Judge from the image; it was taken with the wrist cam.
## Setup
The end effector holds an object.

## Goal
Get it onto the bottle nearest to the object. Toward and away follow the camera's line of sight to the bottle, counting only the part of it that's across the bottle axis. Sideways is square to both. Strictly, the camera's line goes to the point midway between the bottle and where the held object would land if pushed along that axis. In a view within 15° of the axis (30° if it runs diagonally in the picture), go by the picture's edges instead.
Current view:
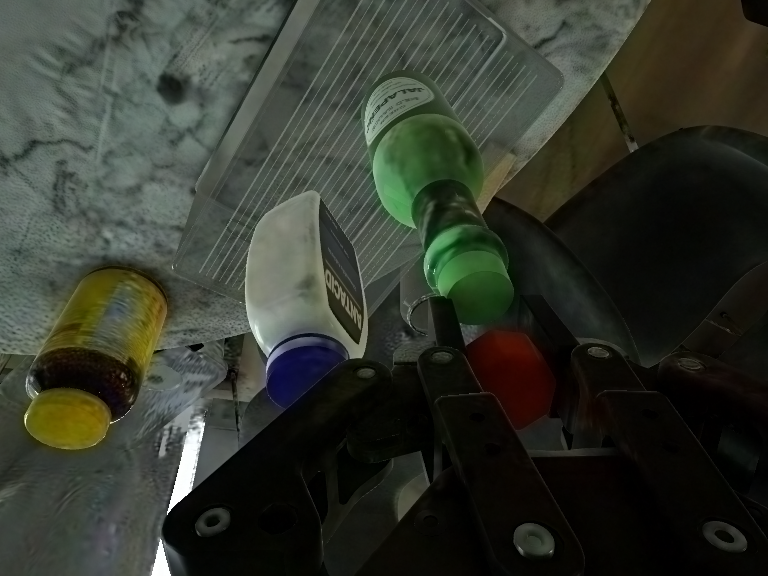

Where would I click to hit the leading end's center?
(499, 367)
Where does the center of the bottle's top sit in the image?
(479, 299)
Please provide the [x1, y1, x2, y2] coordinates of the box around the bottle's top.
[445, 270, 514, 326]
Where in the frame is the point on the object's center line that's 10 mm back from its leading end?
(508, 388)
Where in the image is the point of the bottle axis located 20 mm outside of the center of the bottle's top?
(498, 343)
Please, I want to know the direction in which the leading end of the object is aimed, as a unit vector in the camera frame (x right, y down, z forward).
[-0.01, -0.39, 0.92]
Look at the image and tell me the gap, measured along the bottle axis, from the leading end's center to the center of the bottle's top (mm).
25.7 mm
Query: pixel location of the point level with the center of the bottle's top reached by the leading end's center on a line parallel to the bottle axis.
(476, 309)
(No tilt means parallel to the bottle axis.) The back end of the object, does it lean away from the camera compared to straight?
No
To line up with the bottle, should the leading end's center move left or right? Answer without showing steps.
right
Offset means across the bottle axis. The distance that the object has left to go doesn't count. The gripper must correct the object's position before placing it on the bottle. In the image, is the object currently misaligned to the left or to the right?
To the left
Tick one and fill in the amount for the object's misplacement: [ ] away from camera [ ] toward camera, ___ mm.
Away from camera, 3.4 mm
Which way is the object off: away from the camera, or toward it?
away
